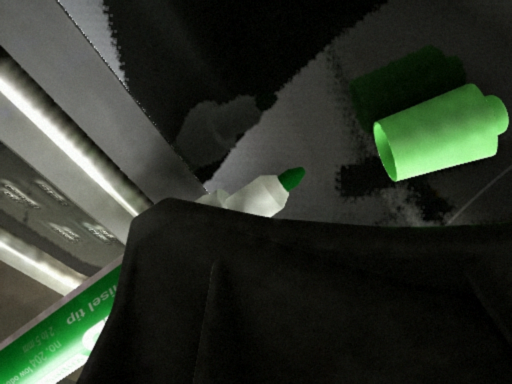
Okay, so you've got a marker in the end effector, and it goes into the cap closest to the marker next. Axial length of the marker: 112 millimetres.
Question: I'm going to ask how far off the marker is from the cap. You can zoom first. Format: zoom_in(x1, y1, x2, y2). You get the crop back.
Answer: zoom_in(180, 0, 440, 260)
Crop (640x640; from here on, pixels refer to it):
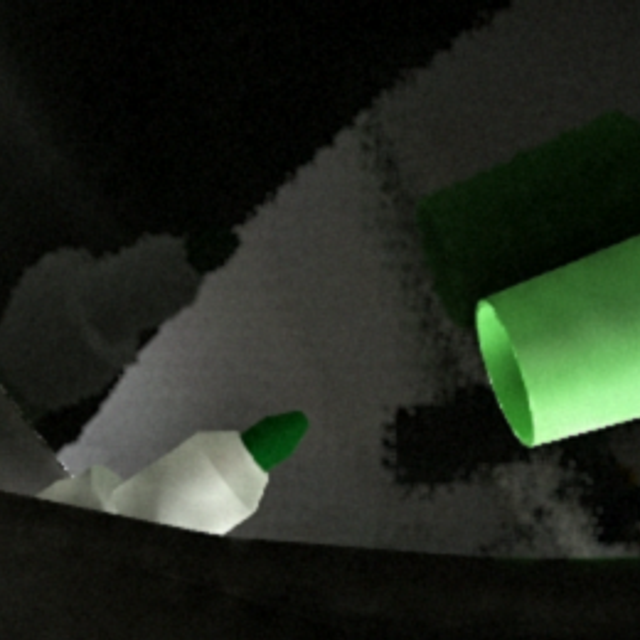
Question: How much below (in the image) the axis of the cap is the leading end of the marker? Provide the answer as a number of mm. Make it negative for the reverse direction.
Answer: -2.2
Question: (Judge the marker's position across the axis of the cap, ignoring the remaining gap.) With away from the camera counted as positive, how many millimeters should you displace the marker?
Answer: 10.5 mm
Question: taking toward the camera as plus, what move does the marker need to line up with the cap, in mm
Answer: -10.5 mm
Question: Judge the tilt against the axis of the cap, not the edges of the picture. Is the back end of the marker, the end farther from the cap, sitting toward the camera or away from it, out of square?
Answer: Away from it
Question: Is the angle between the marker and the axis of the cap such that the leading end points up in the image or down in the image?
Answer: up
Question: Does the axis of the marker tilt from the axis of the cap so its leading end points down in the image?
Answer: no
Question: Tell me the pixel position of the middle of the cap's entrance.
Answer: (504, 373)
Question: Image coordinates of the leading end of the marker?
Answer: (305, 416)
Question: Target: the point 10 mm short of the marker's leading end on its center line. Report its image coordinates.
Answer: (218, 478)
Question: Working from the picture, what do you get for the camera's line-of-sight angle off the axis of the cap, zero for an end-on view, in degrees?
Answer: 78.0 degrees
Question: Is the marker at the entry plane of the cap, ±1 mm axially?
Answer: no
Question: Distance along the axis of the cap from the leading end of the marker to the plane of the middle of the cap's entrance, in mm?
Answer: 20.4 mm
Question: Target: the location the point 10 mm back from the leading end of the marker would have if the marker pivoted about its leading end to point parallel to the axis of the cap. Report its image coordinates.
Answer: (204, 451)
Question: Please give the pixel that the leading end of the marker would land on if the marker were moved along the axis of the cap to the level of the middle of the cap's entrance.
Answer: (520, 343)
